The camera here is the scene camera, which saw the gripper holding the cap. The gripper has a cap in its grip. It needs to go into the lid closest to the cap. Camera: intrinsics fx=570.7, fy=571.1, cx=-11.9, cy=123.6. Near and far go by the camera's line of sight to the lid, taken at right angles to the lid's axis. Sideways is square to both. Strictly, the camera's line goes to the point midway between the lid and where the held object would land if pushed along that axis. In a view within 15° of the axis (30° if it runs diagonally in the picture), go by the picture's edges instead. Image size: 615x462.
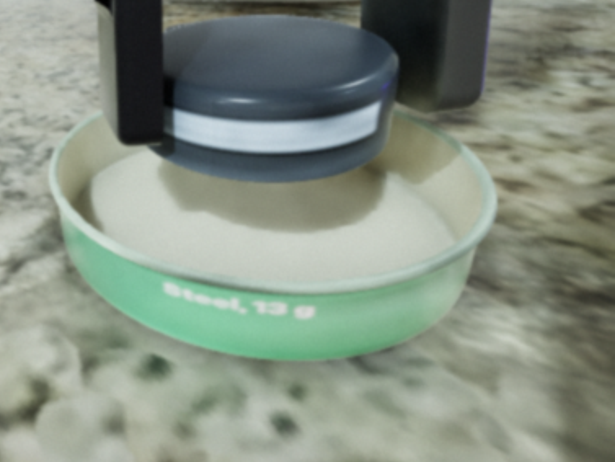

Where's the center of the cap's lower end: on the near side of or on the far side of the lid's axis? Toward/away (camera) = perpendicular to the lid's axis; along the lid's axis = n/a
Near side
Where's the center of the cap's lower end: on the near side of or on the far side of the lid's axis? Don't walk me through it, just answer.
Near side
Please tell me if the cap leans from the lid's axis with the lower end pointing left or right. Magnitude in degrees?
Left, 1°
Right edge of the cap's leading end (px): [386, 129]
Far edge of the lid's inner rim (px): [245, 84]
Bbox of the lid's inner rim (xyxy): [57, 85, 483, 277]
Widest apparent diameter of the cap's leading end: 253 px
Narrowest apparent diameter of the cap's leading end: 104 px
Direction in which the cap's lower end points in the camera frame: [0.15, 0.89, 0.43]
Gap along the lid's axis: 8.4 mm
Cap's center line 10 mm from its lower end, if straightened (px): [254, 70]
